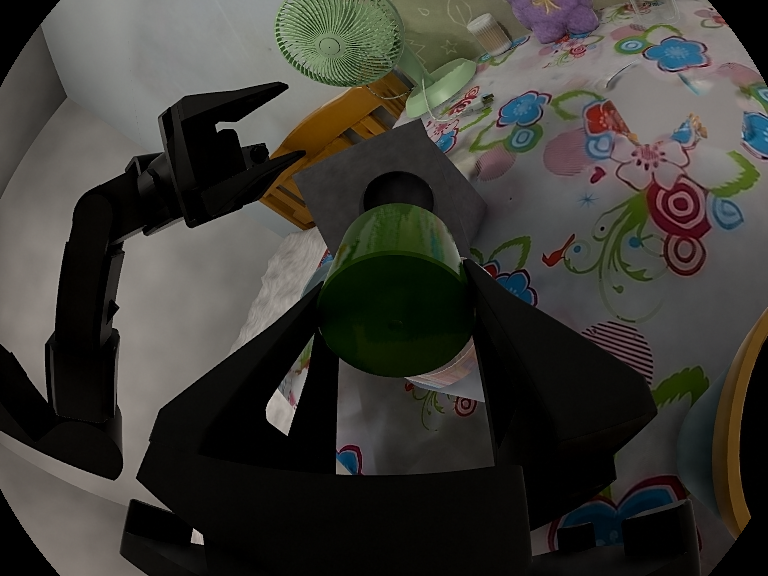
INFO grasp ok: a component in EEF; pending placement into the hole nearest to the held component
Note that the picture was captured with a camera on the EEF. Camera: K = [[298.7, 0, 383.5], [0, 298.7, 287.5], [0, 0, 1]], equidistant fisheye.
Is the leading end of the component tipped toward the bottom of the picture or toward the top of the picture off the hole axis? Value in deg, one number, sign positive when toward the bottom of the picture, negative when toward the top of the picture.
-5
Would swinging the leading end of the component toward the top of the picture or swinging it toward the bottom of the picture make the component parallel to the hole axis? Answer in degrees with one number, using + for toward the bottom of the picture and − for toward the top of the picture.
5
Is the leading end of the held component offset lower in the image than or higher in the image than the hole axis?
Lower
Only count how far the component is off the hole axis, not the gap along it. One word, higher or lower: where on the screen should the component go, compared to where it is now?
higher
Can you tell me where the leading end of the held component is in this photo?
(398, 259)
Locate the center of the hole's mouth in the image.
(398, 210)
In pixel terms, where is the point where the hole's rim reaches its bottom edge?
(397, 248)
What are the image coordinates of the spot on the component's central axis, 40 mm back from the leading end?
(395, 315)
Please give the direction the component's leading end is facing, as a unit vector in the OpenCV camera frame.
[0.06, -0.54, 0.84]
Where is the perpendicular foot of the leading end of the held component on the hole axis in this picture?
(397, 245)
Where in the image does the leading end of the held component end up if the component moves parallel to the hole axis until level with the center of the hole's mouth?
(398, 220)
